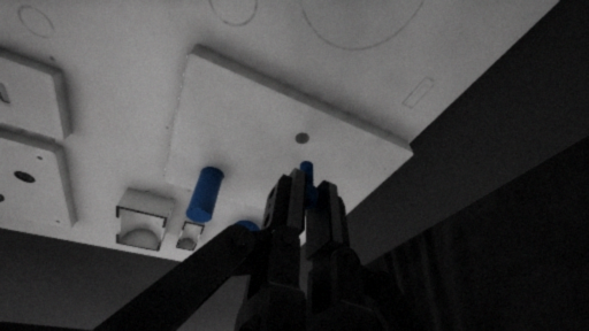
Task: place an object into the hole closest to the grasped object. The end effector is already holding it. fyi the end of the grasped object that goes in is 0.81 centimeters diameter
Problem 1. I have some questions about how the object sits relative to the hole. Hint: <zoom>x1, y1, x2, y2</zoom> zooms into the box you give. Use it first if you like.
<zoom>230, 100, 350, 220</zoom>
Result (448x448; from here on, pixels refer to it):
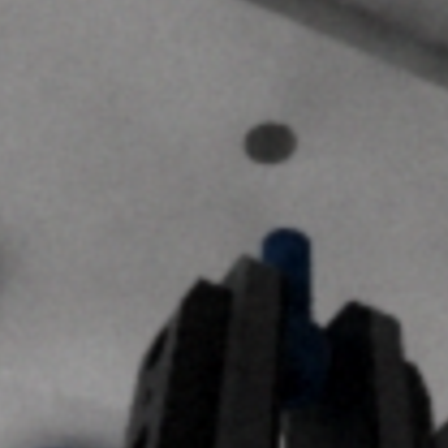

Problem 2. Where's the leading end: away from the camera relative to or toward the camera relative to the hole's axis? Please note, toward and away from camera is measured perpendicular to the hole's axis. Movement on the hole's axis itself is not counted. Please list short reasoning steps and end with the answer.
Leading end at (286,244), hole at (270,144)
Gap along the axis ≈ 18.1 mm
Pushed straight in, it lands at (282,172)
Its miss has a component of 28.5 px away from the camera
Scale that way ≈ 4.49 px/mm
Offset = 28.5 / 4.49 = 6.3 mm
Answer: away

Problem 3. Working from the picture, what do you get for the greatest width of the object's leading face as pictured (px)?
50 px

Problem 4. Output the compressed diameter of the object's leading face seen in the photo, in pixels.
36 px

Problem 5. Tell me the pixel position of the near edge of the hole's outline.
(269,123)

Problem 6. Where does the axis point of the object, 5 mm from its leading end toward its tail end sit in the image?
(286,266)

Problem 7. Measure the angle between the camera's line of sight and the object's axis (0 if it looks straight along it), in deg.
44°

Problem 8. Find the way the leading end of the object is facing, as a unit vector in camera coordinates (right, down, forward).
[0.04, -0.70, 0.71]
